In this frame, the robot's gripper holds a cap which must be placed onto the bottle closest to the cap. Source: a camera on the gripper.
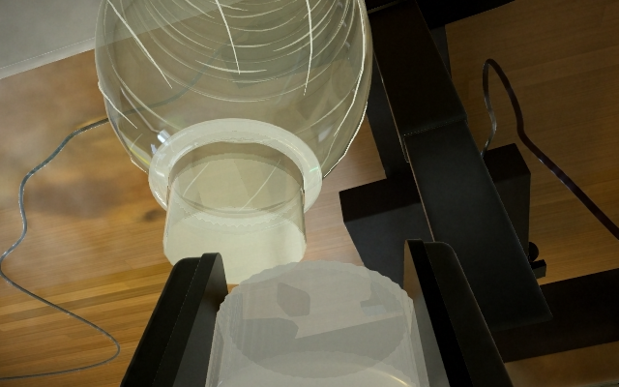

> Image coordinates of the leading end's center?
(317, 329)

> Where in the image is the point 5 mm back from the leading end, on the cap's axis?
(317, 360)

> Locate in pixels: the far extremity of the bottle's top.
(241, 284)

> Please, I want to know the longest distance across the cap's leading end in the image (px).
203

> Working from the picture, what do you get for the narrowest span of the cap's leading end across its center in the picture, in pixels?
125

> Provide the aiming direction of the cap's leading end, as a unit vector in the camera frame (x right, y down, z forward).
[0.00, -0.62, 0.79]

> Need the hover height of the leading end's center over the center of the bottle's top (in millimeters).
16.3

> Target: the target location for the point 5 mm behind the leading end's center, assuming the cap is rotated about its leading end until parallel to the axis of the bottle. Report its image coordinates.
(320, 364)

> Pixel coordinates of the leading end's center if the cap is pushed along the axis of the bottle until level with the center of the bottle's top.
(308, 235)

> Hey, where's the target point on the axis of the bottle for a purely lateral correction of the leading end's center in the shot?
(234, 343)

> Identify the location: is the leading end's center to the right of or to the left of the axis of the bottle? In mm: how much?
12.2 mm right

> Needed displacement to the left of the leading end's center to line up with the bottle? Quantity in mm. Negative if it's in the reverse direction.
12.2

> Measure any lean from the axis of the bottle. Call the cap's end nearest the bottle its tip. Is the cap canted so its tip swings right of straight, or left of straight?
Right

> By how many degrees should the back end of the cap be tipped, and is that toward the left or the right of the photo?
5°, toward the right.

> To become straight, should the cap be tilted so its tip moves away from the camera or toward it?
It should be tilted so its tip moves toward the camera.

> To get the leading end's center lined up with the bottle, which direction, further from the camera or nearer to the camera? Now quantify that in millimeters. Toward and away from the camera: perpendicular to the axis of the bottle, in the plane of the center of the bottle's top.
3.4 mm further
